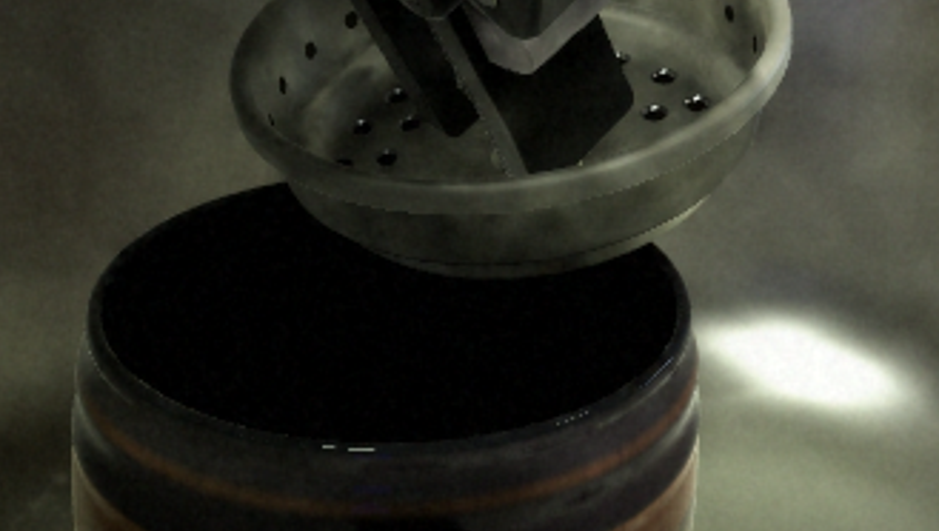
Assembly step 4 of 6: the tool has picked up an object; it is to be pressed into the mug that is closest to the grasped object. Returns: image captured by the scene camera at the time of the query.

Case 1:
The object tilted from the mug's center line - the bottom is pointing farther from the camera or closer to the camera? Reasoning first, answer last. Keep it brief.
If it were straight, the object would be seen about 68° from end-on
It's seen about 55° from end-on
Its tail end leans 68 - 55 = 13° closer to the camera, so its bottom points farther from the camera
So: Farther
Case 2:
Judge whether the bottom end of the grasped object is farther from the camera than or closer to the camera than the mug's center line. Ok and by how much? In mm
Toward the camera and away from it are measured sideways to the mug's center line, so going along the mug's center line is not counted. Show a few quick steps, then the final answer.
Bottom at (525, 156), mug at (394, 285)
Gap along the axis ≈ 10.2 mm
Pushed straight in, it lands at (522, 215)
Its miss has a component of 73.1 px farther from the camera
Scale that way ≈ 2.86 px/mm
Offset = 73.1 / 2.86 = 25.6 mm
So: 25.6 mm farther
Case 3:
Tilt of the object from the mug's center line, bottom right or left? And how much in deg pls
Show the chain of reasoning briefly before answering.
Bottom at (525, 156)
10 mm back along its center line: (517, 102)
If it were straight, that would be at (528, 95)
The difference has a component of 10.4 px left
At about 6.54 px/mm, that's 10.4 / 6.54 = 1.6 mm
Its tail end leans asin(1.6 / 10) = 9° that way, so its bottom points right
So: 9° right
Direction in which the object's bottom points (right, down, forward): [0.11, 0.81, 0.57]
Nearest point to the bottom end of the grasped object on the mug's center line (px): (395, 219)
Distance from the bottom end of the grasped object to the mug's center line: 31.7 mm
